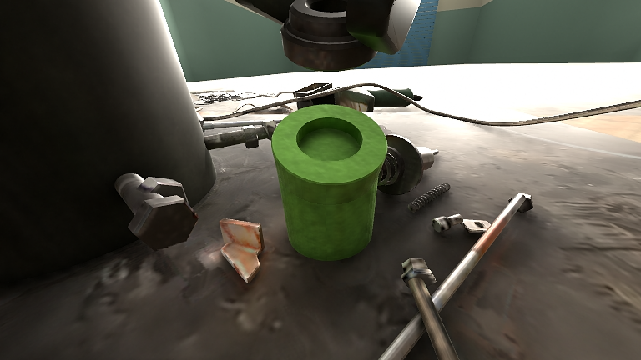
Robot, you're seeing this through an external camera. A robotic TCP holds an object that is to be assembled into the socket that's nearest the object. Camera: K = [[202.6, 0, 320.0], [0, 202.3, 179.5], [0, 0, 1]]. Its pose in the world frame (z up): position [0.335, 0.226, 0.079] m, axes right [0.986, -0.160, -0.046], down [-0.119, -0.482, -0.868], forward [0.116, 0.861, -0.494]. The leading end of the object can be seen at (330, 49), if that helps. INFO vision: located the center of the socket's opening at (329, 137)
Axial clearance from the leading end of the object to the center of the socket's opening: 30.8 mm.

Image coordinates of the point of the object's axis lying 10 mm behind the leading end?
(331, 3)
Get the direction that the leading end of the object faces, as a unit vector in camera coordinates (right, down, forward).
[0.01, 0.56, 0.83]
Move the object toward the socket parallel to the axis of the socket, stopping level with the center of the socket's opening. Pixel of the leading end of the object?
(325, 135)
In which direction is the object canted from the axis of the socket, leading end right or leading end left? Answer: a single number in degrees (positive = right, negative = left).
1
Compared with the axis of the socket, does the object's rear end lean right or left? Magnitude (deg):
left, 1°
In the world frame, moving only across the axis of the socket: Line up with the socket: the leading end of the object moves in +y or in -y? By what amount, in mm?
-y, 1.0 mm
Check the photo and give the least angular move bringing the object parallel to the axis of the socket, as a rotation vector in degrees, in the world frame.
[-2, 2, 1]
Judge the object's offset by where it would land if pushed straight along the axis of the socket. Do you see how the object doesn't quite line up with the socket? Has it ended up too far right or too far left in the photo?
It's ended up too far left.
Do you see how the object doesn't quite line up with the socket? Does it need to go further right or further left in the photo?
It needs to go further right.
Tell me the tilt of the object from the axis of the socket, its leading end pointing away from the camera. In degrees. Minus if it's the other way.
3
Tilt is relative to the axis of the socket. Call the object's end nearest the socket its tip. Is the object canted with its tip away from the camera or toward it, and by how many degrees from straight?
Tip away from the camera, 3°
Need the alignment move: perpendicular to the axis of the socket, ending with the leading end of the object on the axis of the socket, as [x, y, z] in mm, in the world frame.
[1.4, -1.0, -0.4]
